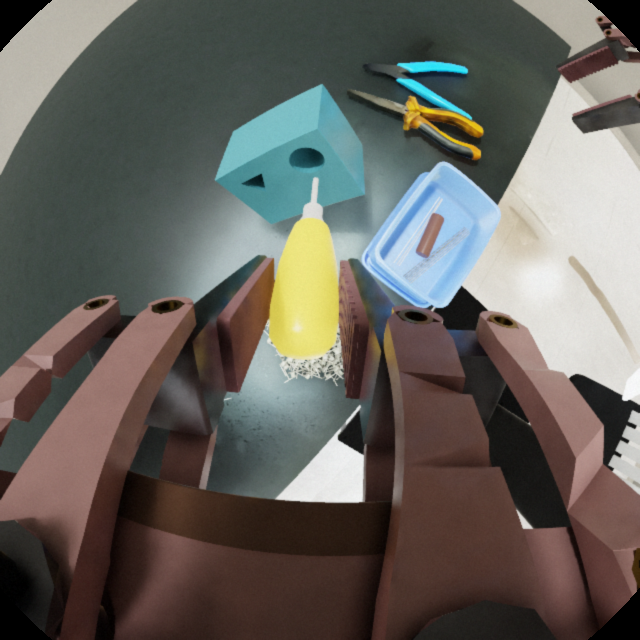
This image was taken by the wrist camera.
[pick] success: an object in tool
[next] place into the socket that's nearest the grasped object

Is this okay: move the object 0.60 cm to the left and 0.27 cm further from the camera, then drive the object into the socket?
Not yet. Swing the object's rear end 9° further from the camera, pivoting on its leading end. Then make that move, and push it straight in.
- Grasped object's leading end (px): (315, 179)
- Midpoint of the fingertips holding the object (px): (306, 283)
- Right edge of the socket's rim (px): (324, 162)
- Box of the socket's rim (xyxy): [289, 147, 324, 172]
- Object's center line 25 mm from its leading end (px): (312, 210)
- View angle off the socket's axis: 42°
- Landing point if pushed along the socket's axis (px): (317, 158)
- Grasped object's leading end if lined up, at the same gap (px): (304, 181)
